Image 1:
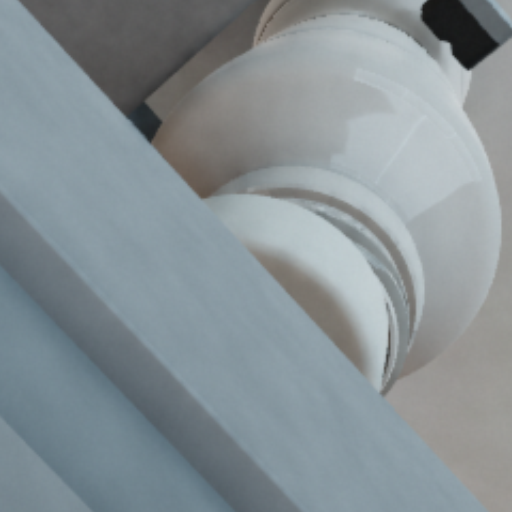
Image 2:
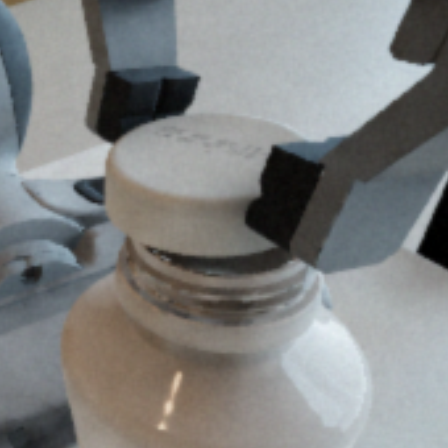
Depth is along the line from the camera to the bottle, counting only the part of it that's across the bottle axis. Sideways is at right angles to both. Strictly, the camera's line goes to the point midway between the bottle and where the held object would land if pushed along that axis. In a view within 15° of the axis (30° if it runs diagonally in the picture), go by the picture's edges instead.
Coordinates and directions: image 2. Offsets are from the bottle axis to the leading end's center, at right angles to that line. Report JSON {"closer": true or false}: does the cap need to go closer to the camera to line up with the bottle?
{"closer": true}

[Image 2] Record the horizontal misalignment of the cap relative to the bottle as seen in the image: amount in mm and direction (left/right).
4 mm left

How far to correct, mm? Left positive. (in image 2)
-4 mm
